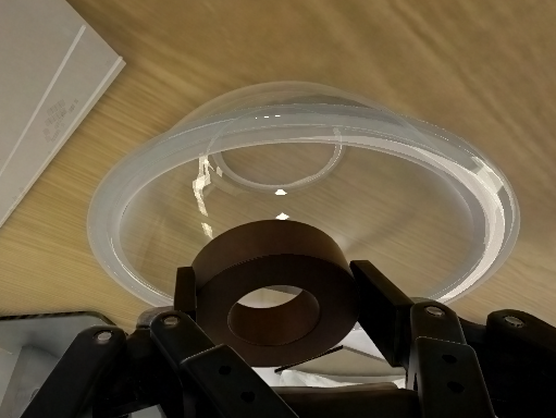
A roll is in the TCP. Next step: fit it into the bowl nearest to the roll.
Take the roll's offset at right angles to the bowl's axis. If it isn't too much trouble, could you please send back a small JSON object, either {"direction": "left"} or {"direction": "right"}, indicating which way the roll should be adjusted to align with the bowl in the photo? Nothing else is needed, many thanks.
{"direction": "right"}
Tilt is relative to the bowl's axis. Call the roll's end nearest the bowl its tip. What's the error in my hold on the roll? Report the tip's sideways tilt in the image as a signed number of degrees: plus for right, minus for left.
-9°
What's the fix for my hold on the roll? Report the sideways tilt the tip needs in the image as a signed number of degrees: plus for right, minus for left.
9°
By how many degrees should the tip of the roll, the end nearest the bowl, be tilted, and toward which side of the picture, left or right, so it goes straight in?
9° to the right
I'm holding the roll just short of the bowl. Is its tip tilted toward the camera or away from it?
Away from the camera.
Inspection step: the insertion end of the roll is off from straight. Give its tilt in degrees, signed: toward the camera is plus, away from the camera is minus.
-16°
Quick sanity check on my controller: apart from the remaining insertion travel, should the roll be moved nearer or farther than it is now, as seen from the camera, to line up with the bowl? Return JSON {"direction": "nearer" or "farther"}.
{"direction": "farther"}
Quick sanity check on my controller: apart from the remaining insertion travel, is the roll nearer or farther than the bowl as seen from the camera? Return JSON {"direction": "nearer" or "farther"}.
{"direction": "nearer"}
